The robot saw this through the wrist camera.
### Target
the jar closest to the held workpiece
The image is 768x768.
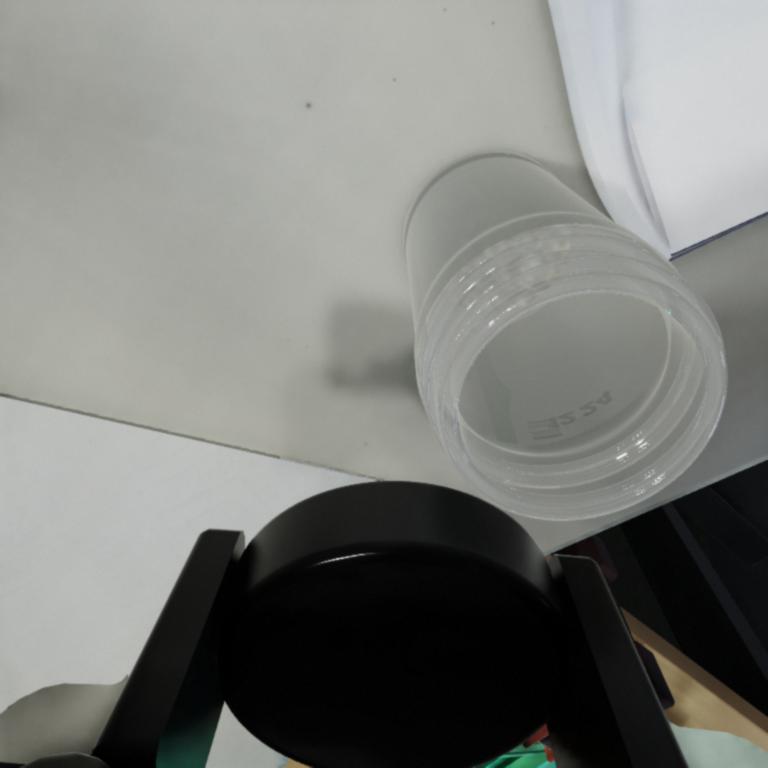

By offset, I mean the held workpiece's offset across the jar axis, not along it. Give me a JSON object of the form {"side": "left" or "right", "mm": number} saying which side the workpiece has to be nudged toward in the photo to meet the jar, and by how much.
{"side": "right", "mm": 34.4}
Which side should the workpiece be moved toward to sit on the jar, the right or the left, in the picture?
right
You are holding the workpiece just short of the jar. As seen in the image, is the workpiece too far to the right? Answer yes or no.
No
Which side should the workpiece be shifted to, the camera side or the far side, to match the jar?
The camera side, 21.4 mm.
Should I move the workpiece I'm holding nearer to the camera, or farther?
I should move it nearer.
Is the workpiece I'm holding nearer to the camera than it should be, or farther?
It's farther than it should be.
